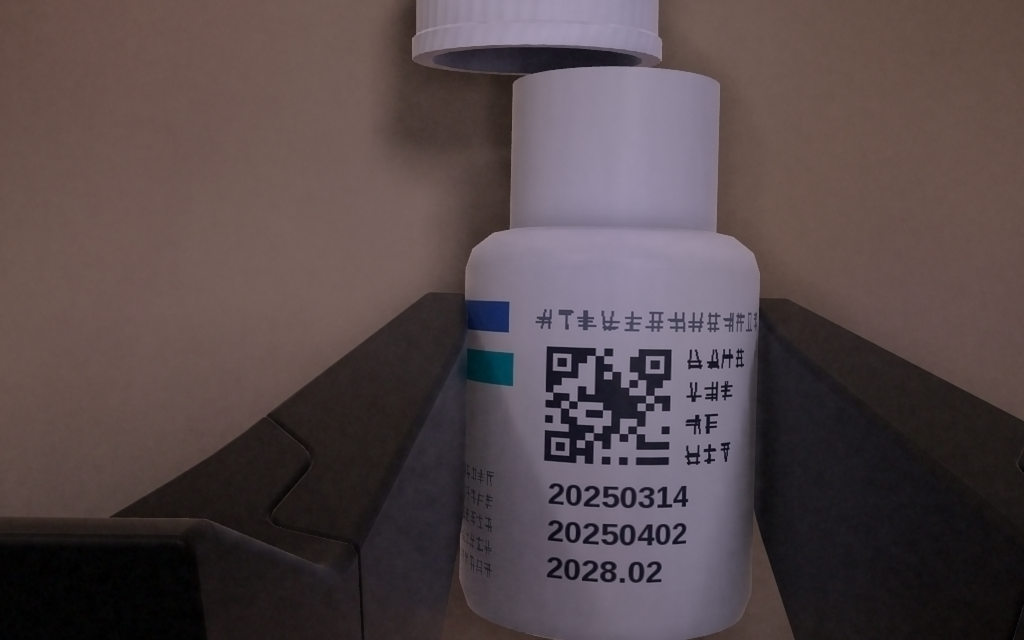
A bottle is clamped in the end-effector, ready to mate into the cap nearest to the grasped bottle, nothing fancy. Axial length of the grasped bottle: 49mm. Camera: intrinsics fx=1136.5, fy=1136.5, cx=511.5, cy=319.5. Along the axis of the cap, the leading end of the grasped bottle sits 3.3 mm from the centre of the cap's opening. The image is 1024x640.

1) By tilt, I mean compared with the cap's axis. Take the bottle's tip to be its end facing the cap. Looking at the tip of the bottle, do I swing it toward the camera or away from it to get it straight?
Toward
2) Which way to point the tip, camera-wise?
Toward the camera.
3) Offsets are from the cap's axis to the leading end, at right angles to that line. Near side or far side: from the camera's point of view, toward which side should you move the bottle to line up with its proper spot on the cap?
Far side
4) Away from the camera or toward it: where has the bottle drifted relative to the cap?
Toward it
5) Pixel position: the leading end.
(615, 86)
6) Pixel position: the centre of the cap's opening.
(536, 61)
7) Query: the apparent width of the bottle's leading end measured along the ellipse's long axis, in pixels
207 px
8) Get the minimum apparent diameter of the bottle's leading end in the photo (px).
38 px
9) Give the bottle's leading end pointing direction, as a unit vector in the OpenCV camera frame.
[0.02, -1.00, -0.03]
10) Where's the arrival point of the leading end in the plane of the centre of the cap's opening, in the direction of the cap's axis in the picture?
(616, 50)
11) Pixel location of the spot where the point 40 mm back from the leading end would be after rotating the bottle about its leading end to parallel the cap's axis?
(607, 510)
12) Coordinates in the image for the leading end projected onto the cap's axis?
(536, 95)
